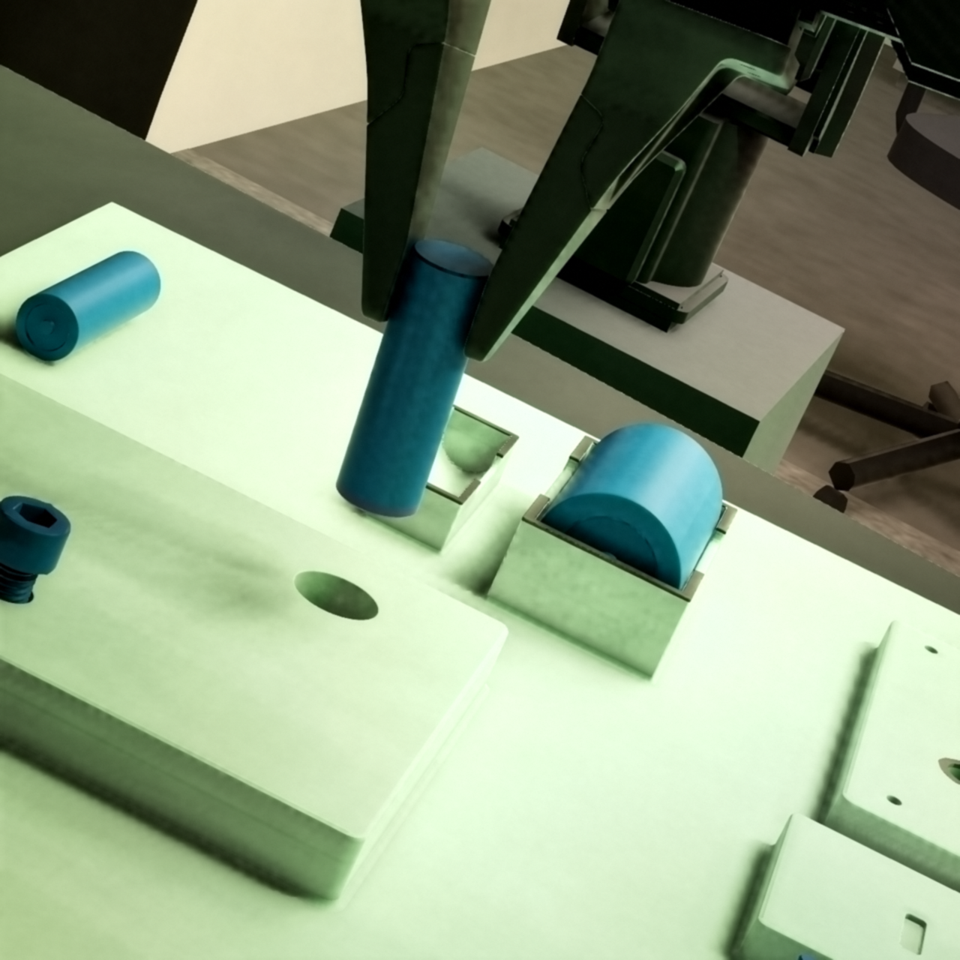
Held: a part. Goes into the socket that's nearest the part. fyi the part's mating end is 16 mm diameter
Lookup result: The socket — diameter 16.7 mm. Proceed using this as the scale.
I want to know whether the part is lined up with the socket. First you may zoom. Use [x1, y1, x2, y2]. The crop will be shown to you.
[120, 200, 620, 700]
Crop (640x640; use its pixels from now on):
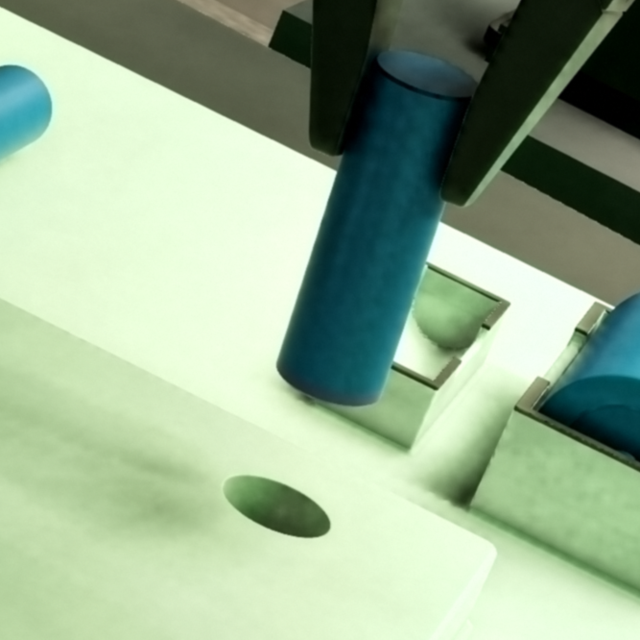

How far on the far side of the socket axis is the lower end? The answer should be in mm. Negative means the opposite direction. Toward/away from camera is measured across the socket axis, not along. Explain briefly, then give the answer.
Lower end at (328, 381), socket at (276, 505)
Gap along the axis ≈ 20.5 mm
Pushed straight in, it lands at (276, 500)
Its miss has a component of 4.5 px farther from the camera
Scale that way ≈ 2.76 px/mm
Offset = 4.5 / 2.76 = 1.6 mm
Answer: +1.6

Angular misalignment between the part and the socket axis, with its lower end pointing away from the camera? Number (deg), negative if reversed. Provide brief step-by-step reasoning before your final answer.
Lower end at (328, 381)
30 mm back along its center line: (388, 197)
If it were straight, that would be at (405, 201)
The difference has a component of 2.7 px closer to the camera
At about 2.23 px/mm, that's 2.7 / 2.23 = 1.2 mm
Its back end leans asin(1.2 / 30) = 2° that way, so its lower end points farther from the camera
Answer: +2

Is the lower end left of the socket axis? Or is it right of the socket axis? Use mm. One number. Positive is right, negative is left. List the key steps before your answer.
Lower end at (328, 381), socket at (276, 505)
Gap along the axis ≈ 20.5 mm
Pushed straight in, it lands at (276, 500)
Its miss has a component of 2.0 px left
Scale that way ≈ 6.81 px/mm
Offset = 2.0 / 6.81 = 0.3 mm
Answer: -0.3

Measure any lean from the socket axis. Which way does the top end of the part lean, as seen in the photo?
Left

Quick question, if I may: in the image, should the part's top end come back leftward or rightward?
It should come back 5° rightward.
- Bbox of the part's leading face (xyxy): [275, 354, 380, 409]
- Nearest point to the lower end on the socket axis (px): (328, 386)
